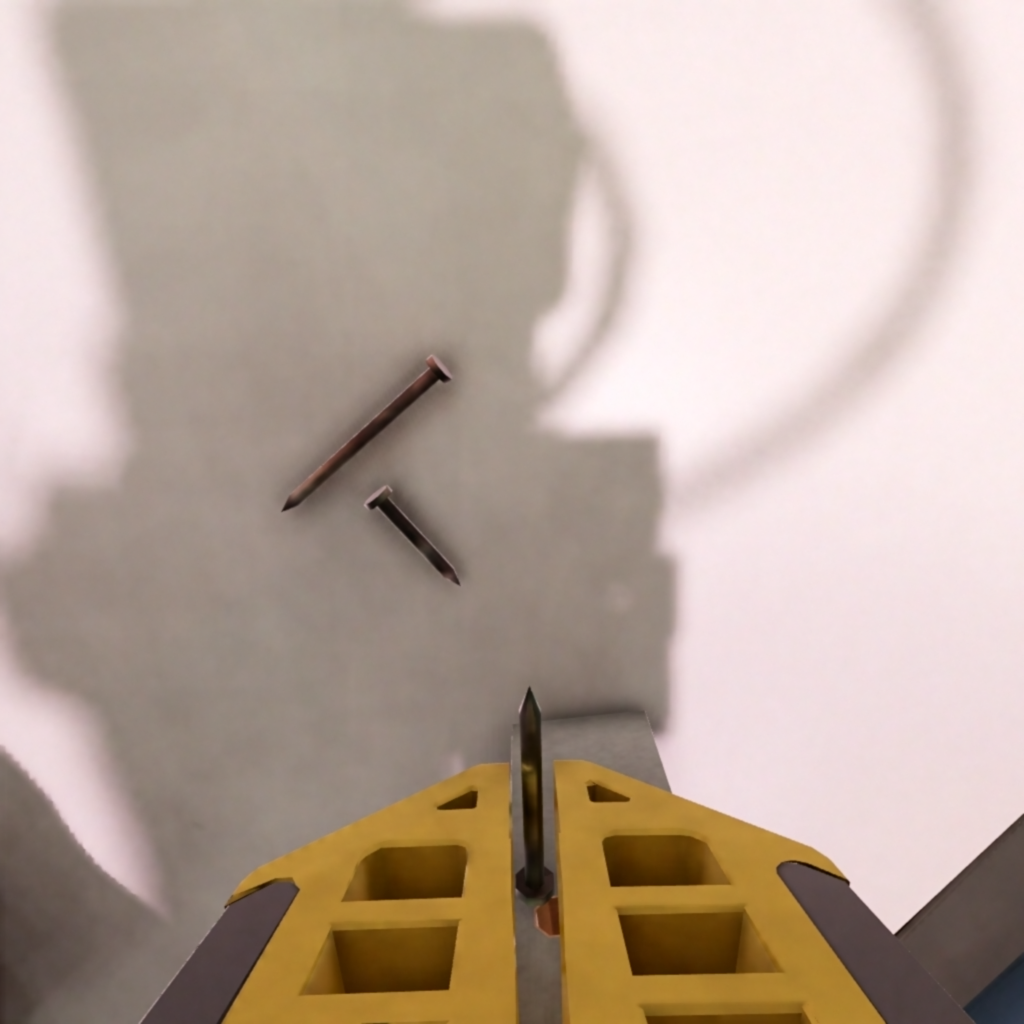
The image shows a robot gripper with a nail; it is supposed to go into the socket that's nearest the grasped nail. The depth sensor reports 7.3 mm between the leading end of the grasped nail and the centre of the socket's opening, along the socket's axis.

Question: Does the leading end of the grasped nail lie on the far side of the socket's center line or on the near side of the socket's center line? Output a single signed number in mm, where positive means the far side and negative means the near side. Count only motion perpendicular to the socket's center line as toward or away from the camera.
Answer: -1.5
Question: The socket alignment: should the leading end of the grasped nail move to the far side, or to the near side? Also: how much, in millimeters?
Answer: 1.5 mm to the far side
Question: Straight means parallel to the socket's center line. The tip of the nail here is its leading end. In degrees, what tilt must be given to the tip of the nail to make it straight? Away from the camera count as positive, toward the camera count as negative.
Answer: -4.9°
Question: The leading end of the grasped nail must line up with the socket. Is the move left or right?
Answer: Right
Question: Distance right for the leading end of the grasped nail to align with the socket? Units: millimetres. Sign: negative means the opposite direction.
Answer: 2.7
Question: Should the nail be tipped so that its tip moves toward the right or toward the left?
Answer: Its tip should move toward the right.
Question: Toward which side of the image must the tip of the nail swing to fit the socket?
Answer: Right
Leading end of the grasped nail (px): [534, 888]
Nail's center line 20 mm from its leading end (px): [531, 779]
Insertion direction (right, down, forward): [0.12, 0.95, 0.27]
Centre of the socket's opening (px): [557, 915]
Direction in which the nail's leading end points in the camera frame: [0.03, 0.94, 0.35]
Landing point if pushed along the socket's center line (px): [540, 927]
